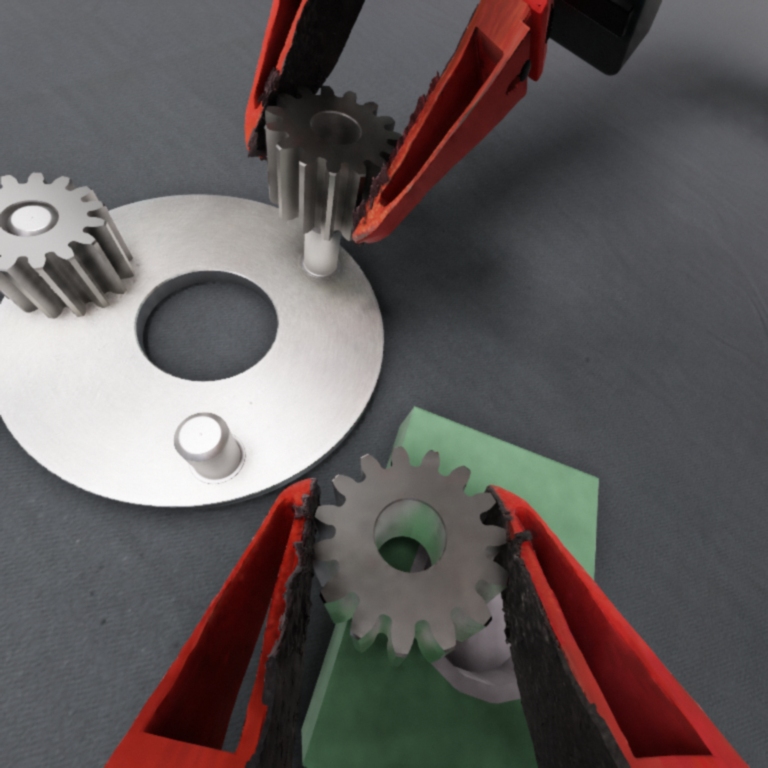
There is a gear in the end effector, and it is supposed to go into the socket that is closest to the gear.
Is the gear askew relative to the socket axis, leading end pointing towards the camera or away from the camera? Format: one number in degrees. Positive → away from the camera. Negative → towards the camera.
12

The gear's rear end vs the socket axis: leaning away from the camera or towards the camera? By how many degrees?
12° towards

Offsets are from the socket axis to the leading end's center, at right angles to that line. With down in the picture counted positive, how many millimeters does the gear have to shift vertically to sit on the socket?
4 mm

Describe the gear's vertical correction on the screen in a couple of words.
Move it down

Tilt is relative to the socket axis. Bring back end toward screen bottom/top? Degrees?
Toward screen bottom, 13°

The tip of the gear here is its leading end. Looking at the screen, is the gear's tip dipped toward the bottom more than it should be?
Yes

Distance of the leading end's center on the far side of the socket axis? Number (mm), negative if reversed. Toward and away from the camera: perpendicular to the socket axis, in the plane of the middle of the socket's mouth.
-31

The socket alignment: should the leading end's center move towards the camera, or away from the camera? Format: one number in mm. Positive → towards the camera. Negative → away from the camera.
-31

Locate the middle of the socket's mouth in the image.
(492, 593)

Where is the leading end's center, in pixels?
(402, 566)

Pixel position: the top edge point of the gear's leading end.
(407, 489)

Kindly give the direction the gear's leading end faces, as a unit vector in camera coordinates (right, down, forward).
[-0.02, 0.64, 0.77]

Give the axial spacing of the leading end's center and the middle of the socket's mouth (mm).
12

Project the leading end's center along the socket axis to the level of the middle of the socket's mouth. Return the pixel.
(392, 565)
